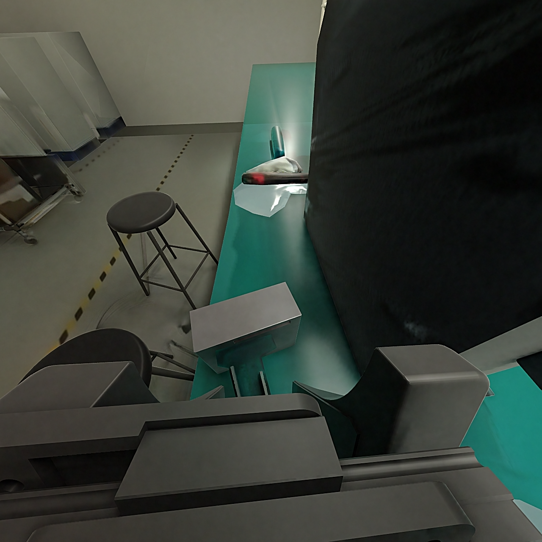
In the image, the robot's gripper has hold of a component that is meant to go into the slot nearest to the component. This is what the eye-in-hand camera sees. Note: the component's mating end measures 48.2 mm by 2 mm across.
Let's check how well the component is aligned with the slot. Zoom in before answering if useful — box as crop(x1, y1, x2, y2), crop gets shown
crop(160, 270, 310, 420)
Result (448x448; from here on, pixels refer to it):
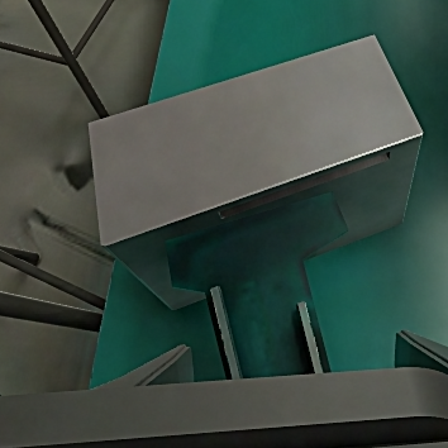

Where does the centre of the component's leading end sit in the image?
(250, 214)

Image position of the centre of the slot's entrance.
(307, 184)

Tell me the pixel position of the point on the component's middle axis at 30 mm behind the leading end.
(280, 330)

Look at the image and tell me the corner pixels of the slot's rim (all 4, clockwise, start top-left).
(217, 212), (390, 151), (388, 159), (221, 219)

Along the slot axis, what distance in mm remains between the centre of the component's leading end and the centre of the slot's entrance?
3.4 mm

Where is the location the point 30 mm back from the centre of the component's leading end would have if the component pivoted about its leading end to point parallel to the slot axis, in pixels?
(281, 328)

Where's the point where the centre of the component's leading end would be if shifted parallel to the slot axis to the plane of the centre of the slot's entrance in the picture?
(247, 202)

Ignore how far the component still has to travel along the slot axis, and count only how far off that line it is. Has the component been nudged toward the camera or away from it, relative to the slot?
Toward it

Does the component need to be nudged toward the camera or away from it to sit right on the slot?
Away from it

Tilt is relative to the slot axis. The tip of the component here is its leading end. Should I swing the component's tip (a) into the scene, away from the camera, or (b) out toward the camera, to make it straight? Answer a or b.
a

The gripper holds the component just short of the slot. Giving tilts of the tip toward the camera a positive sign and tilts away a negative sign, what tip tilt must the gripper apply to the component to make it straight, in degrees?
-5°

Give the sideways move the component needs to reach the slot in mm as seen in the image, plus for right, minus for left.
+17.5 mm

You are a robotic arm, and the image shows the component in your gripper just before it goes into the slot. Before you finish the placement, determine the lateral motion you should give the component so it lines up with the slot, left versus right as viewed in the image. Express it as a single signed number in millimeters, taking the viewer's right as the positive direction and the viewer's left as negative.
+17.5 mm

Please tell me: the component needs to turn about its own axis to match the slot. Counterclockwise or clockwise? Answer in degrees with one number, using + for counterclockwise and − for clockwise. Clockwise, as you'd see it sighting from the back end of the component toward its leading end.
3

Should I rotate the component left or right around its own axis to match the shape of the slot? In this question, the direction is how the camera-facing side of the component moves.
left
